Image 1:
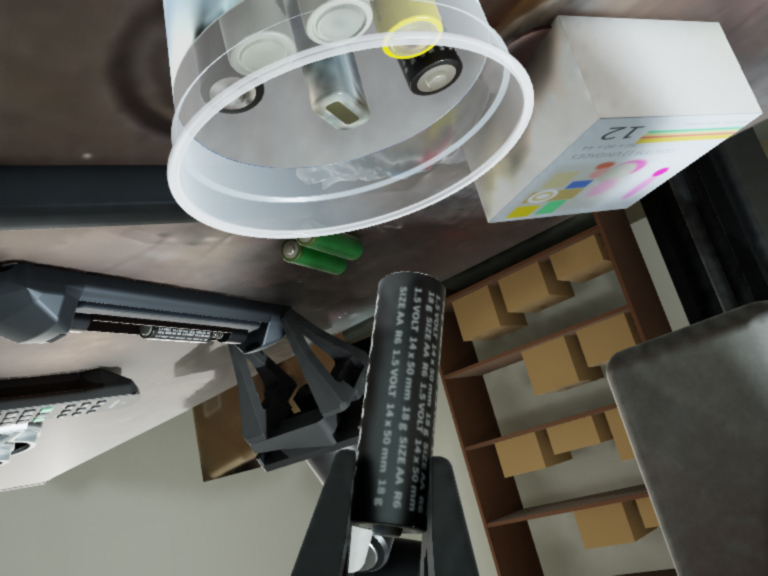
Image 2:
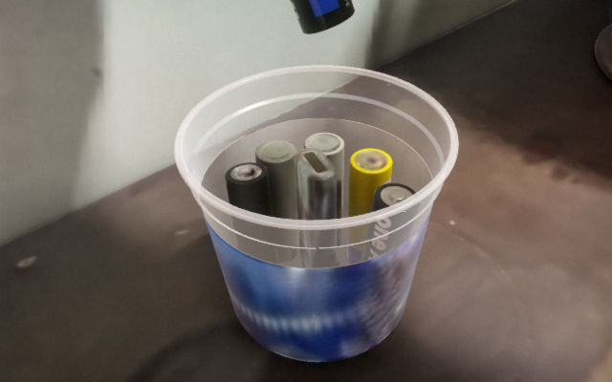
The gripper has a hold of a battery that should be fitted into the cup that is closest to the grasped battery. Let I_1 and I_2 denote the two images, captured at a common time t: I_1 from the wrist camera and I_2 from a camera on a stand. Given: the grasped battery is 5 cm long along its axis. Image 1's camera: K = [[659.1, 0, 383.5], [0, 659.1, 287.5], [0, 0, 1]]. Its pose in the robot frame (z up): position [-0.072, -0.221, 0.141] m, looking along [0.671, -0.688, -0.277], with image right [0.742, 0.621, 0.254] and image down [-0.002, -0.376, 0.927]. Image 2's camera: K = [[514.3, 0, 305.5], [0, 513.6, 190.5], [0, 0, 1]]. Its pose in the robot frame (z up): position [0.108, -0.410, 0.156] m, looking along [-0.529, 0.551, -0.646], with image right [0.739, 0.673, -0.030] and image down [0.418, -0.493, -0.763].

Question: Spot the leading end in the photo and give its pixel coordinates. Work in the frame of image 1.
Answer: (412, 284)

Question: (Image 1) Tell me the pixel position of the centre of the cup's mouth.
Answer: (356, 161)

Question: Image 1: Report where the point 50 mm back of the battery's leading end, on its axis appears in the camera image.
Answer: (386, 535)

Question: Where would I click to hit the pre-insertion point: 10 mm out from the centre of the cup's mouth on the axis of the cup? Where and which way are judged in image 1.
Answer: (367, 200)

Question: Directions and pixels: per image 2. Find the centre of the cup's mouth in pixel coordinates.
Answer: (315, 129)

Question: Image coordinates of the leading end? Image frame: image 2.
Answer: (329, 24)

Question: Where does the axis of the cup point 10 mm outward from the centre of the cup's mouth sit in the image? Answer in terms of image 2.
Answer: (314, 99)

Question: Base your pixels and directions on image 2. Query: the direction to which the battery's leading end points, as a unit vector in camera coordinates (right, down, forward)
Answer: [0.38, 0.81, 0.45]

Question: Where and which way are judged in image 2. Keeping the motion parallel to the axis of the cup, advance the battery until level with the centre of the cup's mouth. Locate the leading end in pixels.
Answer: (329, 127)

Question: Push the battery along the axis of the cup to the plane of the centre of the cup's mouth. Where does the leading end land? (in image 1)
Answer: (375, 155)

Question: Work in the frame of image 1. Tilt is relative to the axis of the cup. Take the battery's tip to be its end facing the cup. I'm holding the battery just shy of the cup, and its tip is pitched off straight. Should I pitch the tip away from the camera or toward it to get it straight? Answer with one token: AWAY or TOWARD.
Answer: TOWARD

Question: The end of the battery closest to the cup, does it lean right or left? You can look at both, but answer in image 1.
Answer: It leans right.

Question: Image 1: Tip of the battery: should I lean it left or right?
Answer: Left.

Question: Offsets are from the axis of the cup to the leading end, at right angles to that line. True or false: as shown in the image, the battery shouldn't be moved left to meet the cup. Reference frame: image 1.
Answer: False

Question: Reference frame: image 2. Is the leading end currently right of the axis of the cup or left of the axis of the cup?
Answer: right

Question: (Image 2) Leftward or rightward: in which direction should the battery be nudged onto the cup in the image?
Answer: Leftward

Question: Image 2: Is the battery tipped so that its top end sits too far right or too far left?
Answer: left

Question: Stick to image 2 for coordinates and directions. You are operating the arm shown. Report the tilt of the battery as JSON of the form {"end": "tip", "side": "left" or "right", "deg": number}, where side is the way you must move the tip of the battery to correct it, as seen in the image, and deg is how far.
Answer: {"end": "tip", "side": "left", "deg": 21}
